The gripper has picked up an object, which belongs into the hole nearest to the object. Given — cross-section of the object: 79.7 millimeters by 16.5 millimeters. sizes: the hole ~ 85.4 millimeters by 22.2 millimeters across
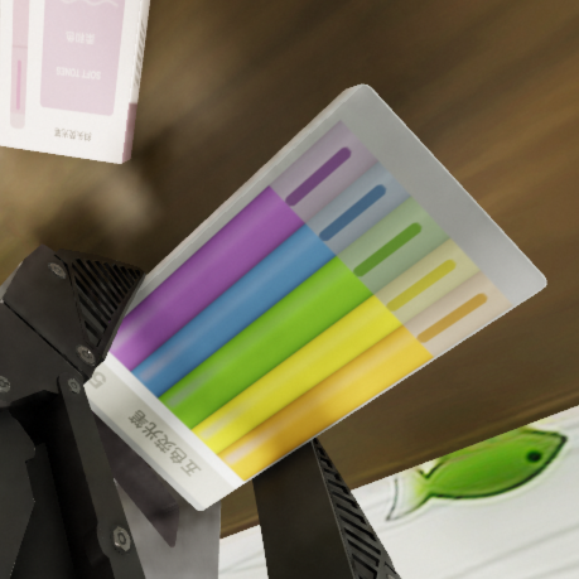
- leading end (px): (128, 433)
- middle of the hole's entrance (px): (115, 451)
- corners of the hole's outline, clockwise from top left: (59, 354), (180, 506), (174, 552), (37, 384)
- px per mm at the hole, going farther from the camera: 1.4
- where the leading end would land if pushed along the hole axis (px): (110, 442)
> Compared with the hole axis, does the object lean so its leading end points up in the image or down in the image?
down
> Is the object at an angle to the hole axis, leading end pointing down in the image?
yes
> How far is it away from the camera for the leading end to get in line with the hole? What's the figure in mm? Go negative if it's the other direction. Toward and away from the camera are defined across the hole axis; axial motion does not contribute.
0.8
